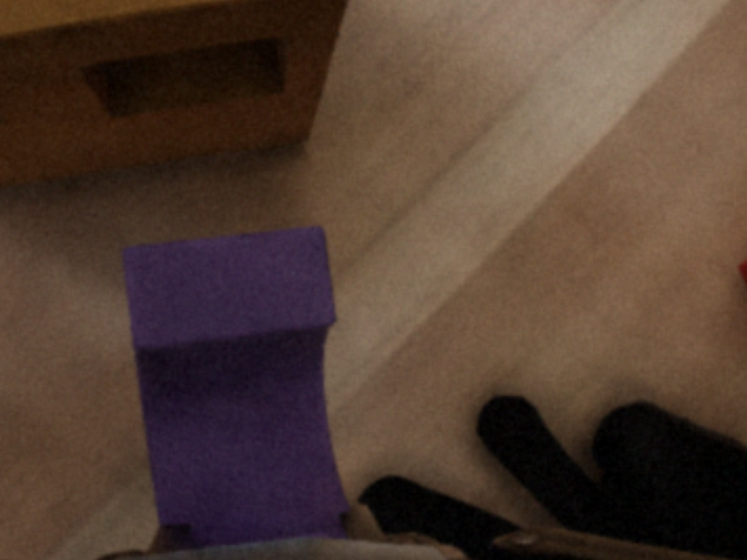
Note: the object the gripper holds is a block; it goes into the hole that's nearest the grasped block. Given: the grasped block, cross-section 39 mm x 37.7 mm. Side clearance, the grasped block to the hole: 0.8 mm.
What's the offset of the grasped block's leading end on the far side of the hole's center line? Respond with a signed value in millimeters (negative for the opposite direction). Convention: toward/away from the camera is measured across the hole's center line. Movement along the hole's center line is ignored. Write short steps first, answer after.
Leading end at (215, 246), hole at (190, 80)
Gap along the axis ≈ 33.4 mm
Pushed straight in, it lands at (193, 88)
Its miss has a component of 7.8 px to the far side
Scale that way ≈ 1.34 px/mm
Offset = 7.8 / 1.34 = 5.8 mm
Answer: +5.8
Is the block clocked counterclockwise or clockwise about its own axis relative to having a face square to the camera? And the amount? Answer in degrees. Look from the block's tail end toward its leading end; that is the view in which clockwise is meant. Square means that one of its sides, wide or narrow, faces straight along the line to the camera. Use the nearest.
Clockwise, 6°
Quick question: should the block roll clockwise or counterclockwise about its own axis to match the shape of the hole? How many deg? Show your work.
Across its leading end, its midline runs from (122, 256) to (305, 236)
Matched to the hole, that would run from (124, 257) to (306, 235)
So it's rolled about 8° clockwise
Answer: Counterclockwise, 8°
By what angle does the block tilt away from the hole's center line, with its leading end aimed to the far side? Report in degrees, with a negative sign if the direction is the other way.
0
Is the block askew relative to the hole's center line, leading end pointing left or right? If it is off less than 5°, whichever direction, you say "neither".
neither
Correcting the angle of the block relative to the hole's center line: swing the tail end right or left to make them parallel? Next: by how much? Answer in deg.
Right, 1°
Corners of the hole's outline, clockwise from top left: (75, 66), (290, 35), (283, 93), (111, 118)
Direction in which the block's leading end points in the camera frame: [-0.13, -0.99, 0.08]
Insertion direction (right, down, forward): [-0.15, -0.99, 0.07]
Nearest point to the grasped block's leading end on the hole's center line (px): (212, 244)
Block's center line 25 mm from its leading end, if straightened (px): (233, 368)
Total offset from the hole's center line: 5.9 mm
